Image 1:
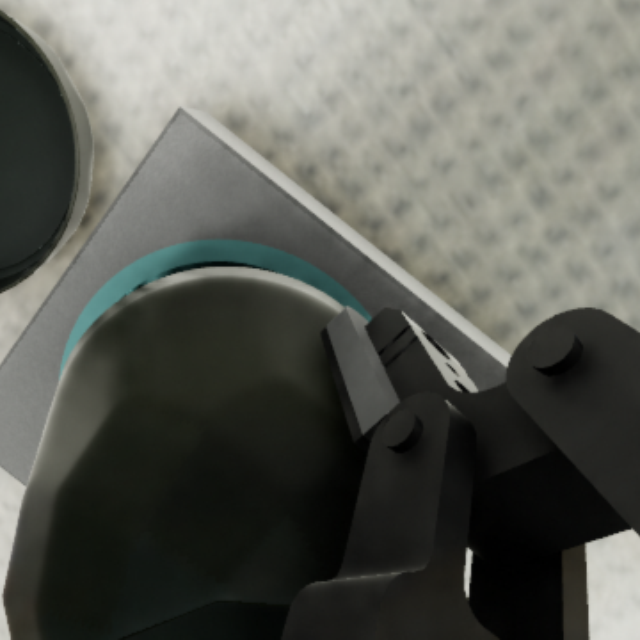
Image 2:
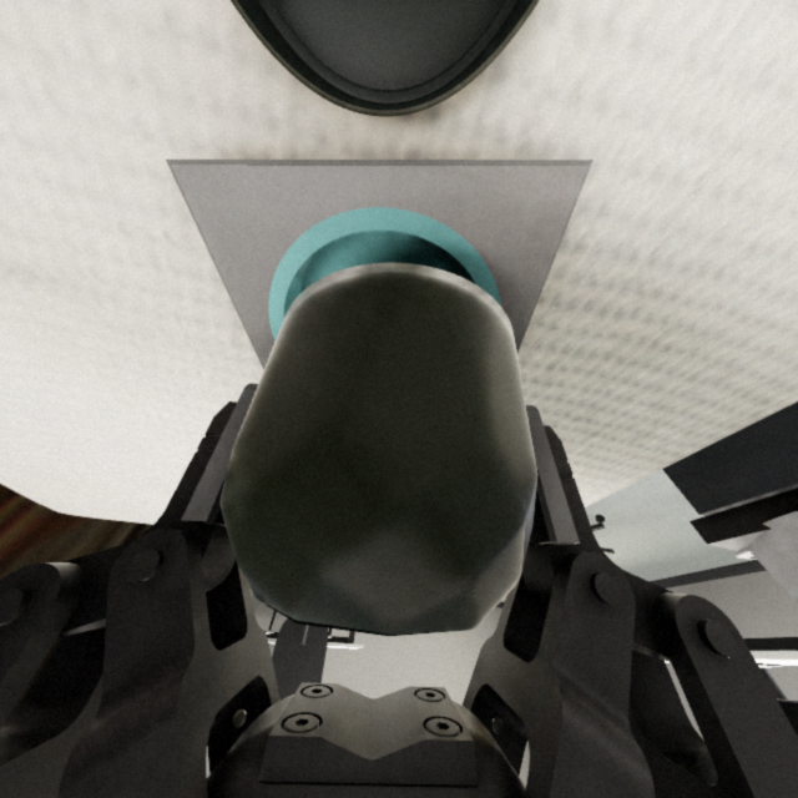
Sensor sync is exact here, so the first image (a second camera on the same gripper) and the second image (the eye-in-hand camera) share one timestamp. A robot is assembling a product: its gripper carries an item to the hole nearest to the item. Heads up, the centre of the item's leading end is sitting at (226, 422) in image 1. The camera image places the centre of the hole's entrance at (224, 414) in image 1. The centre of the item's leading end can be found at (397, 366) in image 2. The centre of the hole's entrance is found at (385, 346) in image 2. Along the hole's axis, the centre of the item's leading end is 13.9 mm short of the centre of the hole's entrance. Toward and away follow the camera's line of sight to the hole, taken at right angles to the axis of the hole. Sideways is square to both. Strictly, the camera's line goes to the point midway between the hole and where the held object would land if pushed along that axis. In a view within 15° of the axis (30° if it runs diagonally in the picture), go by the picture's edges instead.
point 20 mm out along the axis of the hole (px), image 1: (208, 452)
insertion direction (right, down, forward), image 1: [0.17, -0.22, 0.96]
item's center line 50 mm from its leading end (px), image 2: (383, 523)
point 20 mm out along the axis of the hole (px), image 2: (380, 378)
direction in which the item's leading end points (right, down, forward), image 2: [0.07, -0.86, 0.50]
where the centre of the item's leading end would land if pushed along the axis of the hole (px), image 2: (398, 345)
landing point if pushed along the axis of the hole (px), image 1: (235, 397)

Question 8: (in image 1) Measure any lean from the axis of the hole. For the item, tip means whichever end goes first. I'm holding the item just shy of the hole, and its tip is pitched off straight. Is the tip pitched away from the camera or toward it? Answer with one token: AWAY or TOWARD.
TOWARD

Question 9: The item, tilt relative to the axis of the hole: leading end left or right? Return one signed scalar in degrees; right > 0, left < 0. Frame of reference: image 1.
-14.9

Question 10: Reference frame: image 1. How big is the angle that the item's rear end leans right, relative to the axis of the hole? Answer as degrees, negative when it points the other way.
+14.9

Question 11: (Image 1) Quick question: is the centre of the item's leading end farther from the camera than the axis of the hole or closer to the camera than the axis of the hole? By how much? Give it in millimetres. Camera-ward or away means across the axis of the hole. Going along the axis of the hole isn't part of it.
closer, 5.3 mm

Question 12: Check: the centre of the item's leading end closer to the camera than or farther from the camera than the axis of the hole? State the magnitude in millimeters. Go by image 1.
closer, 5.3 mm
